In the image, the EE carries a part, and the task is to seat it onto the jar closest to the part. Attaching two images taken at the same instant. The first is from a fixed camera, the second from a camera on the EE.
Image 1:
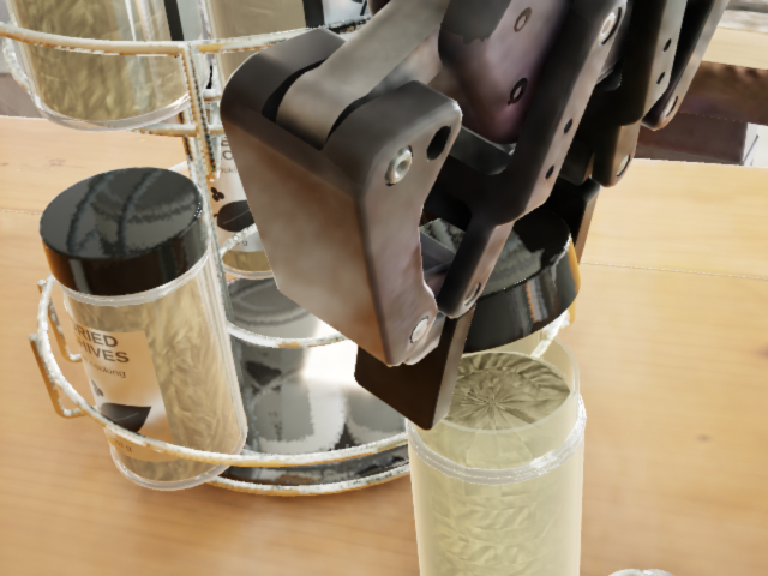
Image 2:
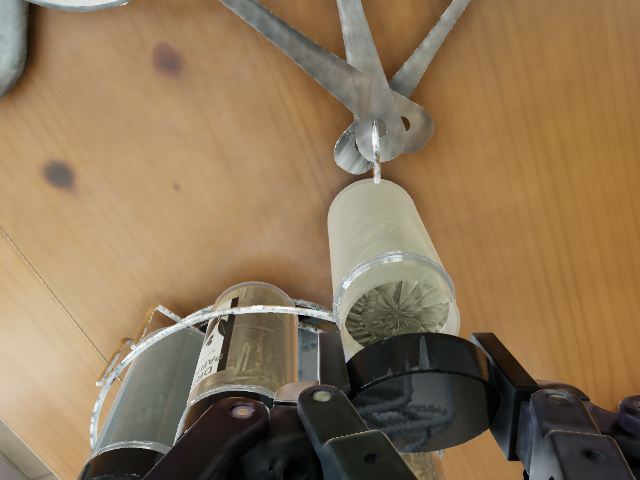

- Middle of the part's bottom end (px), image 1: x=481, y=298
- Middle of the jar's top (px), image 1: x=493, y=373
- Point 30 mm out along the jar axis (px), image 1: x=490, y=271
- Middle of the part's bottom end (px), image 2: x=414, y=378
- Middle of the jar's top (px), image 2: x=400, y=328
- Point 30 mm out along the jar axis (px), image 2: x=417, y=393
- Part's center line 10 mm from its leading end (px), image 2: x=419, y=409
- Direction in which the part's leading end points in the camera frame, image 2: [-0.01, -0.66, 0.75]
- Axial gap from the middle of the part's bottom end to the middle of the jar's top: 21.9 mm
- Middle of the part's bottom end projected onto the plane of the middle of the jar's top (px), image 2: x=402, y=333
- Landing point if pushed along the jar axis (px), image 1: x=484, y=372

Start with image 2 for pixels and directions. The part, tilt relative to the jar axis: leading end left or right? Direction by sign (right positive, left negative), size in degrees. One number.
4.4

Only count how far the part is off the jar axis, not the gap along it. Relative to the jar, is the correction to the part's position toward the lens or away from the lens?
Toward the lens

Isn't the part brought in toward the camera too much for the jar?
No

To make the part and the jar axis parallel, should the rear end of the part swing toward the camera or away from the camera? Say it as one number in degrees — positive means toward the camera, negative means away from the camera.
13.9

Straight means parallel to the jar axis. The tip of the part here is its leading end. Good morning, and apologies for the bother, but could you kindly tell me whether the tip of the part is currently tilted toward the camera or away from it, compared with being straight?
Toward
